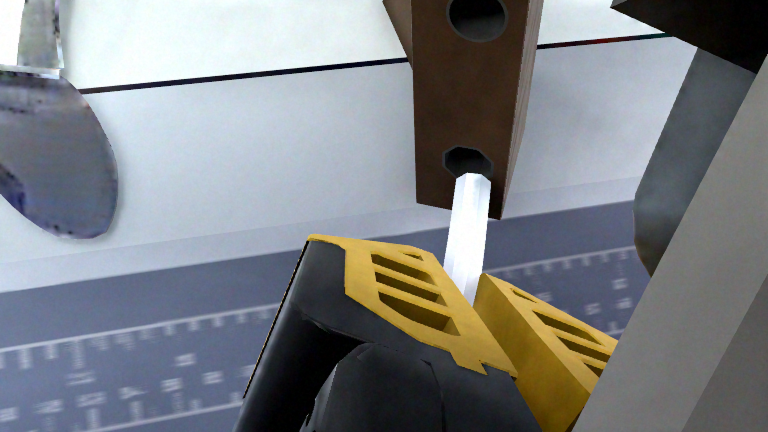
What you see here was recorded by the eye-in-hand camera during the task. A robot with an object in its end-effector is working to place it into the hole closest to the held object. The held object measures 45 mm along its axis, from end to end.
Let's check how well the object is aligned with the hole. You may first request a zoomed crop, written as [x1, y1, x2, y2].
[400, 70, 630, 300]
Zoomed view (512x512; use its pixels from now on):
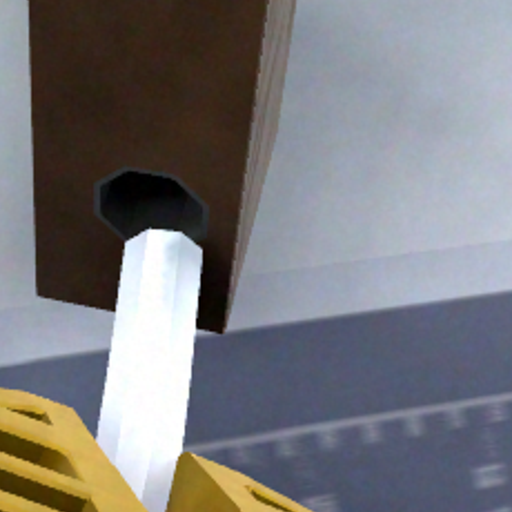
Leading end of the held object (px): (163, 255)
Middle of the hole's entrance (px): (150, 210)
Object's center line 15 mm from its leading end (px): (143, 373)
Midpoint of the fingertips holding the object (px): (101, 467)
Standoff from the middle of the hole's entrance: 0.0041 m
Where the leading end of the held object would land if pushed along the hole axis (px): (172, 226)
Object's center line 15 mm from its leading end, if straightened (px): (129, 369)
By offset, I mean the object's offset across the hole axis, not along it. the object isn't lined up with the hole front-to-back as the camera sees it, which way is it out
back, away from the camera
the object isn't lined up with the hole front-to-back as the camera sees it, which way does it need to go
forward, toward the camera
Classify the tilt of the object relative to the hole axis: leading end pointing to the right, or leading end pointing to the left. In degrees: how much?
6 degrees left
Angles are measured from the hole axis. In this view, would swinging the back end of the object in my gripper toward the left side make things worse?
No
